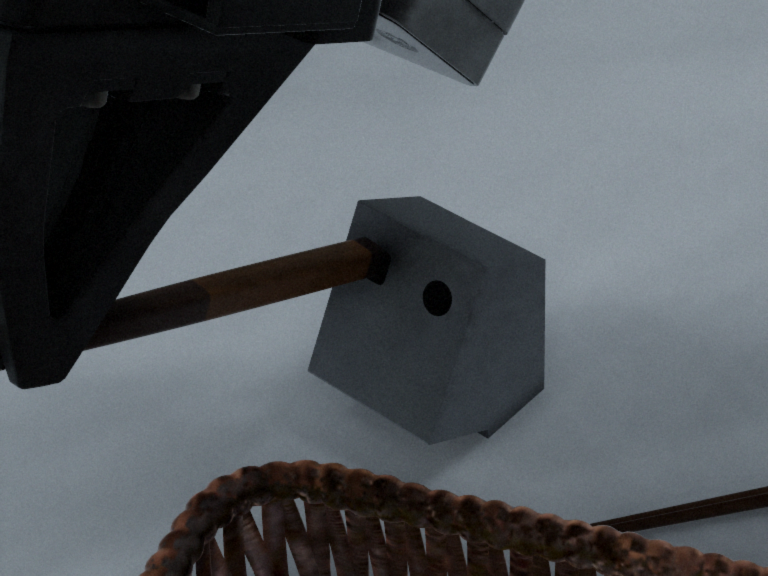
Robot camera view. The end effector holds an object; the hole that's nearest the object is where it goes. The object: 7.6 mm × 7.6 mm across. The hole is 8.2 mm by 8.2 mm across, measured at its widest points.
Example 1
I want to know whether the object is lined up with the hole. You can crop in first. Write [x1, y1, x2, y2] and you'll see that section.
[310, 190, 450, 330]
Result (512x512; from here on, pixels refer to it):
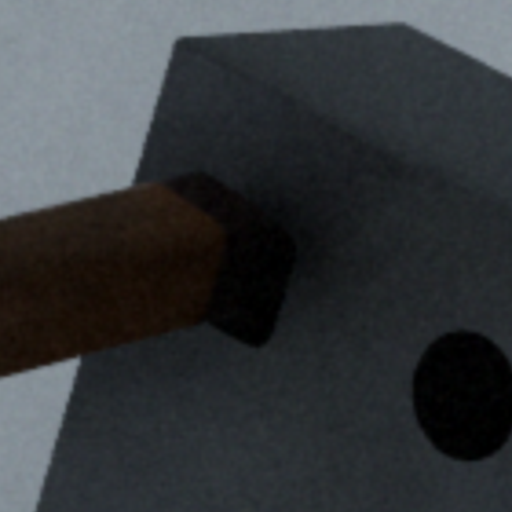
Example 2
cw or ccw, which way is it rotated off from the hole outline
cw
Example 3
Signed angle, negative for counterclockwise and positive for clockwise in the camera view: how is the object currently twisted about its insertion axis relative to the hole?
5°
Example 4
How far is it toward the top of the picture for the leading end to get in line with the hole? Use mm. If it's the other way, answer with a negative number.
-2
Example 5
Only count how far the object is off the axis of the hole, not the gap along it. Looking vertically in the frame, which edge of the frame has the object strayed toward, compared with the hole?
The top edge
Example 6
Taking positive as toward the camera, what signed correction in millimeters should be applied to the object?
-1 mm
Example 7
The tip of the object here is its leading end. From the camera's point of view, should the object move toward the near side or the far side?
Toward the far side.
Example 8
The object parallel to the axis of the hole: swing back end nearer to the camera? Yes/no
yes
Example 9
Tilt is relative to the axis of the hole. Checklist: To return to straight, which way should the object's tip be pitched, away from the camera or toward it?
The tip should be pitched 4° away from the camera.
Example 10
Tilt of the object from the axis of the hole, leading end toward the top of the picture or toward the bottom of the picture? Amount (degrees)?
up, 5 deg
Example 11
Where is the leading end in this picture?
(227, 239)
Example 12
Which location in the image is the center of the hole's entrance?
(236, 271)
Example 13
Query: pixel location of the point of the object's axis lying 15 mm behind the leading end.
(69, 280)
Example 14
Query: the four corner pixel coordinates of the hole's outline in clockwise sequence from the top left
(206, 186), (302, 238), (266, 356), (171, 303)
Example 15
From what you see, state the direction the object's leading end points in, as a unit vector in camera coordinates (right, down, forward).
[0.64, -0.18, 0.74]
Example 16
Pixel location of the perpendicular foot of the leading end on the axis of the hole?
(218, 273)
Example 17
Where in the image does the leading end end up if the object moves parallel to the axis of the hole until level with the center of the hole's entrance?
(245, 237)
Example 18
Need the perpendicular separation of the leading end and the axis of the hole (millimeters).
2 mm
